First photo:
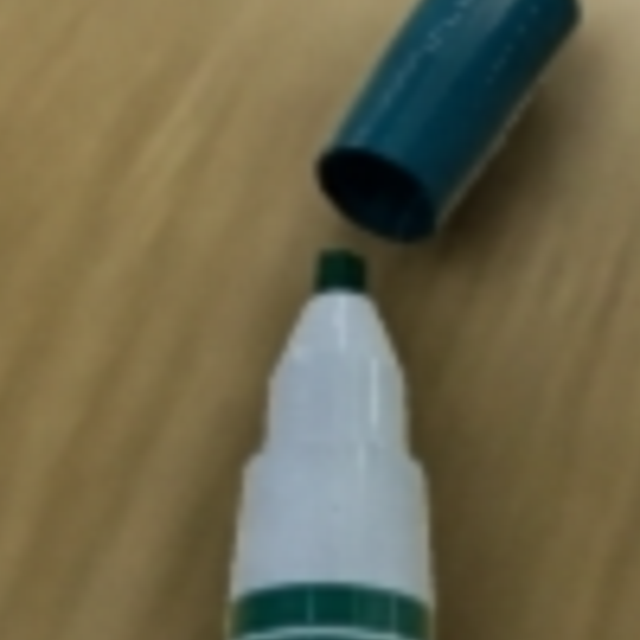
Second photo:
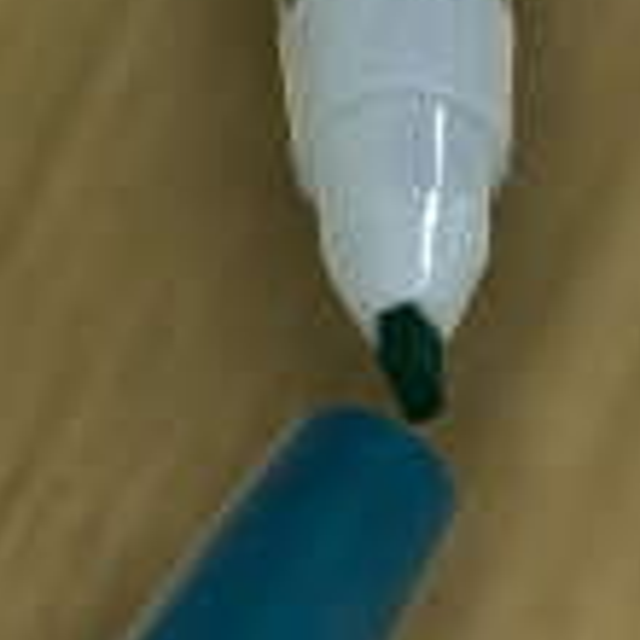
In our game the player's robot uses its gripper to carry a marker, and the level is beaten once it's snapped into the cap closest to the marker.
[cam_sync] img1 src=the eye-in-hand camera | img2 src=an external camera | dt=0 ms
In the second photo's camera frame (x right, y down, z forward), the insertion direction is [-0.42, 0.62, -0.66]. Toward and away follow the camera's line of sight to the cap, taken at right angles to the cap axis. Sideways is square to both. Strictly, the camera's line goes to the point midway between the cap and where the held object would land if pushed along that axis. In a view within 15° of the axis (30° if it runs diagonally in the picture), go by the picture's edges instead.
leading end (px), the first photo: x=337, y=248
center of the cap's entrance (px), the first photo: x=375, y=196
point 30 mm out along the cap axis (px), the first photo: x=224, y=432
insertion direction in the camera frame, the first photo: [0.46, -0.85, 0.28]
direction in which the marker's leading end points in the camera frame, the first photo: [0.02, -0.95, 0.30]
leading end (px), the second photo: x=418, y=408
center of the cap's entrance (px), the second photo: x=369, y=482
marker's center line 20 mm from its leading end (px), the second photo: x=410, y=213
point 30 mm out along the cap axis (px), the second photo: x=539, y=225
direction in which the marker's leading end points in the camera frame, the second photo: [0.01, 0.71, -0.70]
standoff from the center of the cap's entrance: 8 mm
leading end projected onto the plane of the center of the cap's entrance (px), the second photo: x=373, y=477
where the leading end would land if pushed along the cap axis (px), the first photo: x=374, y=192
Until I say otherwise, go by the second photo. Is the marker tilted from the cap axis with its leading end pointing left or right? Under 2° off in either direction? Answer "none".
right
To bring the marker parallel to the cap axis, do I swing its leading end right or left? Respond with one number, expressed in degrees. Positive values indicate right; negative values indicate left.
-24
